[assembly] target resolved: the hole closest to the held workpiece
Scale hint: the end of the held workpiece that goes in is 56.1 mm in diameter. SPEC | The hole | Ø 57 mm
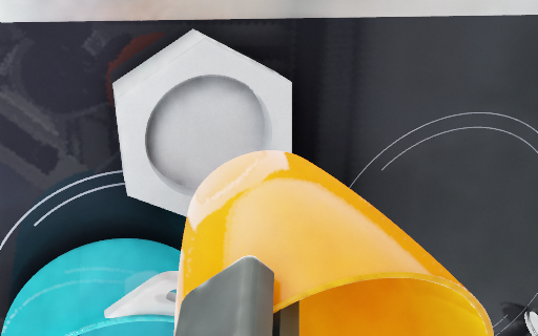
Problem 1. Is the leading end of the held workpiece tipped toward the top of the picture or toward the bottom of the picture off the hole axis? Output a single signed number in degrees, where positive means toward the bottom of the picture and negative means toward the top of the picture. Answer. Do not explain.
-10
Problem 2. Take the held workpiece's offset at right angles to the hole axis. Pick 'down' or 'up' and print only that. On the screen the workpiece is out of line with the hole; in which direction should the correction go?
up
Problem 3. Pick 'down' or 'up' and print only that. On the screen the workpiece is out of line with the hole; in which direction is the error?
down
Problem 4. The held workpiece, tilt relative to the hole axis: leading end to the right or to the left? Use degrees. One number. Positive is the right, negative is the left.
+1
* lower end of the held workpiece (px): x=259, y=213
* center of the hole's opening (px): x=210, y=138
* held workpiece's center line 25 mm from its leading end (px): x=279, y=258
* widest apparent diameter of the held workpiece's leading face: 147 px
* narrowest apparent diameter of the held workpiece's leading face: 116 px
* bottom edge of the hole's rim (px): x=212, y=197
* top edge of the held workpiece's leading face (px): x=262, y=148
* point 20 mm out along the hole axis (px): x=220, y=153
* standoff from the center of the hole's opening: 65 mm
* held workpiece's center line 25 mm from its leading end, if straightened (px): x=282, y=247
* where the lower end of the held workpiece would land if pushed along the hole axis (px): x=218, y=152
